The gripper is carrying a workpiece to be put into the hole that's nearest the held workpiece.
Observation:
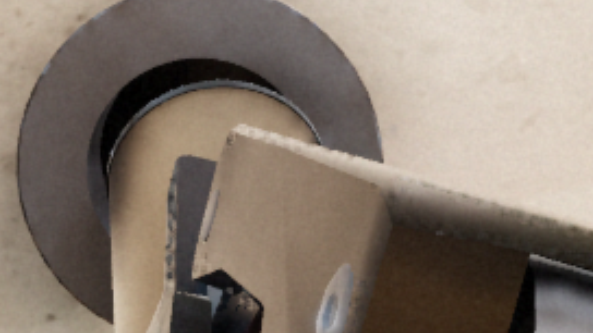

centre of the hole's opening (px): (198, 169)
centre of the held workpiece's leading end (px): (216, 178)
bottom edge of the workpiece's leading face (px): (211, 271)
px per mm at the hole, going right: 6.5
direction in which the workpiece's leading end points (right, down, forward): [-0.04, -0.52, 0.85]

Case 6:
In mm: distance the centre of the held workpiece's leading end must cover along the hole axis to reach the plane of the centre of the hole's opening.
Unclear from nearly end-on: probably 2 to 26 mm. A side view would help.
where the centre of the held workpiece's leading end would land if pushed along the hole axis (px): (217, 172)

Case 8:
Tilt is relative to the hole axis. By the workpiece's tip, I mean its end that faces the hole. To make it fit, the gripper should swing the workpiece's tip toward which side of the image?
Right

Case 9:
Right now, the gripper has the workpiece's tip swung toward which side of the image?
Left

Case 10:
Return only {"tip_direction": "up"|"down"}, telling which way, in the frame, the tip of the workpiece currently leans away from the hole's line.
{"tip_direction": "up"}

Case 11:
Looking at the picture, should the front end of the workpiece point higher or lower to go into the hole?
lower

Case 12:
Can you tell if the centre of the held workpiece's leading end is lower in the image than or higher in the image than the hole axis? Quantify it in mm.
lower, 0.3 mm
